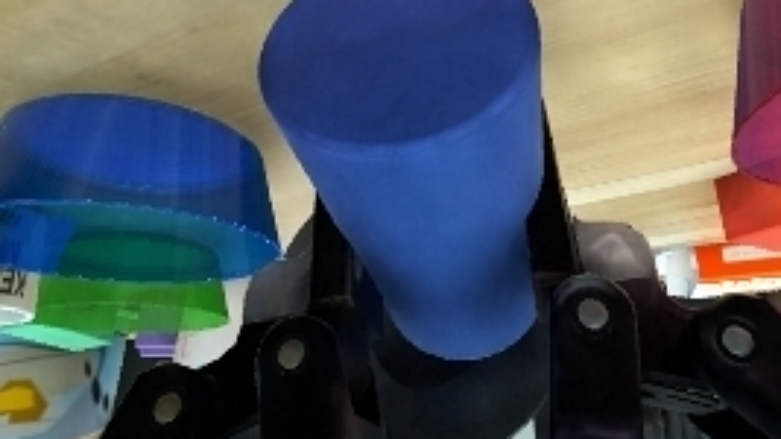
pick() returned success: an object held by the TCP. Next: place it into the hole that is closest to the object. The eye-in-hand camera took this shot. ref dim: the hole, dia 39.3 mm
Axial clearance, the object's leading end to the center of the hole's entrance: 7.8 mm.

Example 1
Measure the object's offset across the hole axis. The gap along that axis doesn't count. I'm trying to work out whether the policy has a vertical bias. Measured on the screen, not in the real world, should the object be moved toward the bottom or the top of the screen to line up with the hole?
Bottom
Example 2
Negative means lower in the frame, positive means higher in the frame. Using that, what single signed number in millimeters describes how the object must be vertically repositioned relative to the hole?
-4 mm
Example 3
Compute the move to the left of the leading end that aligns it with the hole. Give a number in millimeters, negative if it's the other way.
12
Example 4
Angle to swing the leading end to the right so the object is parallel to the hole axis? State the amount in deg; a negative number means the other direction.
-4
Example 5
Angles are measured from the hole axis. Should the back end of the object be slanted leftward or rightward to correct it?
It should be slanted rightward.
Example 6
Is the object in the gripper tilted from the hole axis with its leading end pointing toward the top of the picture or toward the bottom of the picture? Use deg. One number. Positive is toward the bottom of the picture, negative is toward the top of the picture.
13
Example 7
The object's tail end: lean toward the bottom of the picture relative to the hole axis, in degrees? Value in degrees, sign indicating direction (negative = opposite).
-13
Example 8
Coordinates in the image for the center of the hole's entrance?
(418, 305)
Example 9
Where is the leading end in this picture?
(465, 283)
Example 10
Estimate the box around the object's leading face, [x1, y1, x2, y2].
[387, 215, 545, 362]
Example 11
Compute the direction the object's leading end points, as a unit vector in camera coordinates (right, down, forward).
[0.12, 0.54, 0.84]
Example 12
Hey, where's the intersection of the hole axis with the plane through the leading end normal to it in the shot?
(413, 299)
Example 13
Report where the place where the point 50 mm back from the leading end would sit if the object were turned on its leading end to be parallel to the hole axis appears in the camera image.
(447, 219)
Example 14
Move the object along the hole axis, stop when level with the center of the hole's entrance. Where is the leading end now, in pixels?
(467, 289)
